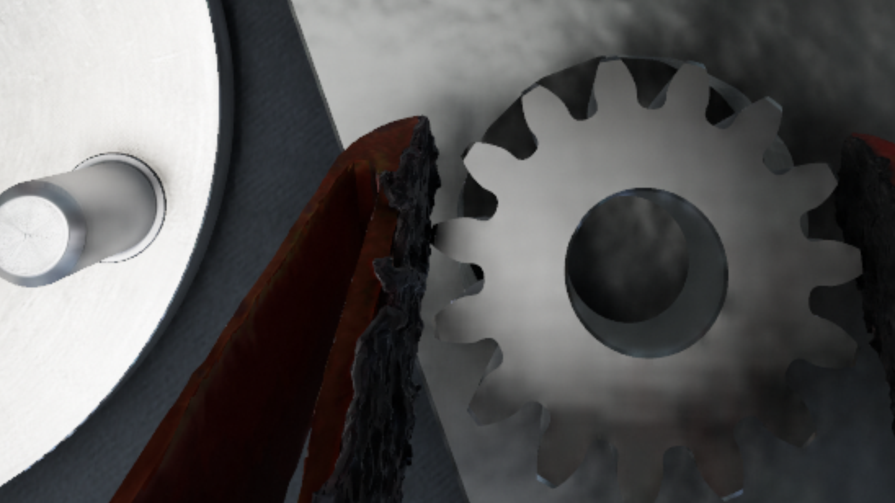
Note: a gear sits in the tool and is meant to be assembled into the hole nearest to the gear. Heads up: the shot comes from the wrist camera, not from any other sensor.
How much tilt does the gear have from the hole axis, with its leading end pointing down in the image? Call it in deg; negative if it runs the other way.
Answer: 9

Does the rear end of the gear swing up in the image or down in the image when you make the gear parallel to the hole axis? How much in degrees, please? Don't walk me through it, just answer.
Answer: down, 9°

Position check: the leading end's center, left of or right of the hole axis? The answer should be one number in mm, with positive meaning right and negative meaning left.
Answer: -1.8

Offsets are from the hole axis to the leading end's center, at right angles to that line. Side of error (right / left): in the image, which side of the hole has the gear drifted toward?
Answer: Left

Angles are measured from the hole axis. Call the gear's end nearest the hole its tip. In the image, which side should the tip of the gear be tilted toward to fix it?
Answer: Left

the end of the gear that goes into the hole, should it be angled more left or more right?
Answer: left

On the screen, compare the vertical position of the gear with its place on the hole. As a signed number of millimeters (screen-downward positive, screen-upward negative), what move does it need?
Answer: -2.0 mm
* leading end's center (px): (627, 258)
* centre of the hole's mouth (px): (633, 231)
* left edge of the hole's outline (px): (455, 232)
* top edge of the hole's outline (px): (631, 53)
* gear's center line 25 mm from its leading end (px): (645, 271)
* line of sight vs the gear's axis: 5°

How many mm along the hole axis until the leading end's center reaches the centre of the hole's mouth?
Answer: Can't tell exactly when looking along the axis: roughly 4 to 17 mm. A side view would help.
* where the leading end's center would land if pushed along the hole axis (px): (619, 246)
